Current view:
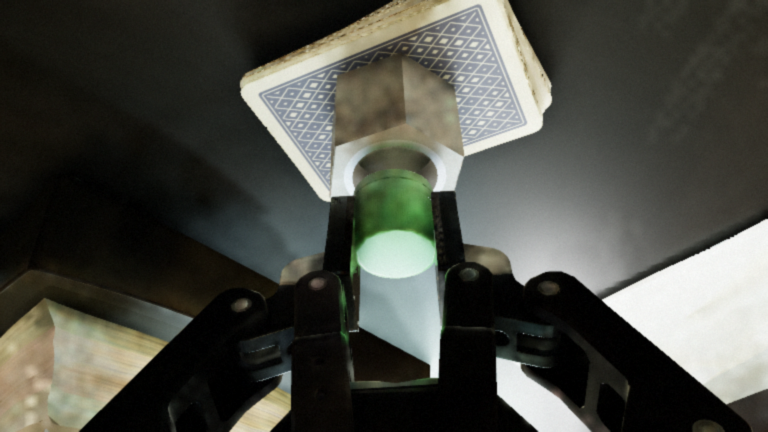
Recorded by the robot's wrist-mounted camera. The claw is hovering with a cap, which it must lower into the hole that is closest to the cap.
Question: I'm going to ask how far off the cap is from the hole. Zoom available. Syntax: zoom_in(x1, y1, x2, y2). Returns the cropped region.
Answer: zoom_in(300, 80, 470, 250)
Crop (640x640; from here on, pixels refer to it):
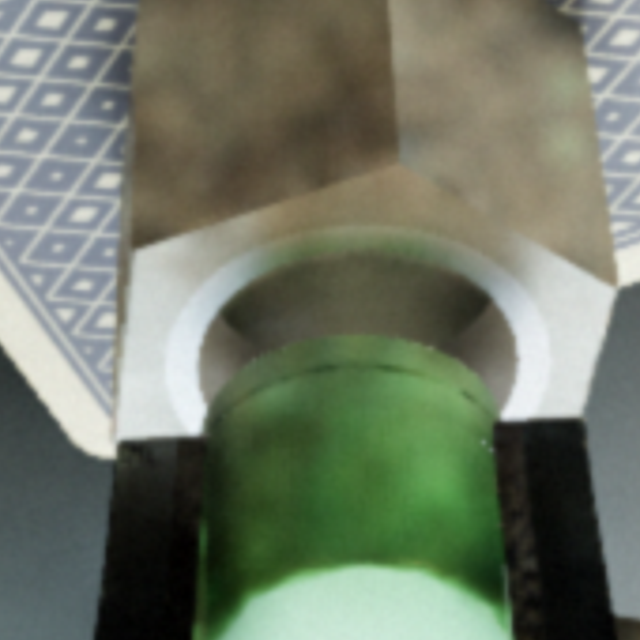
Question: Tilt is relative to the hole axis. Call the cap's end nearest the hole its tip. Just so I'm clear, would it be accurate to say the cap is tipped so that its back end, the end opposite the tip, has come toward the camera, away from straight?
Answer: No
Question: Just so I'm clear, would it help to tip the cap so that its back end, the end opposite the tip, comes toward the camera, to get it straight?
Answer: Yes
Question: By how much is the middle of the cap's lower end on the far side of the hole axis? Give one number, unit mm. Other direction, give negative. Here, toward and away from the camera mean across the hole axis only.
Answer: +2.4
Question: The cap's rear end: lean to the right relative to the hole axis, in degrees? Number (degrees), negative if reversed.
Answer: 0
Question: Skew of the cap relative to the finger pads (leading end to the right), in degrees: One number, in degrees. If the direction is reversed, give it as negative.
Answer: 0
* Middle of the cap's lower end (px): x=352, y=439
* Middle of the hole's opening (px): x=357, y=369
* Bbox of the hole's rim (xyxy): [197, 250, 519, 479]
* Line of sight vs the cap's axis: 48 deg
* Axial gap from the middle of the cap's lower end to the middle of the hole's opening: 5.6 mm
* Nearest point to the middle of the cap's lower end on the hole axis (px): x=360, y=417
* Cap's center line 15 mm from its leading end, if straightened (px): x=358, y=577
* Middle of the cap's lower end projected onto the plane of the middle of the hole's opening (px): x=350, y=390
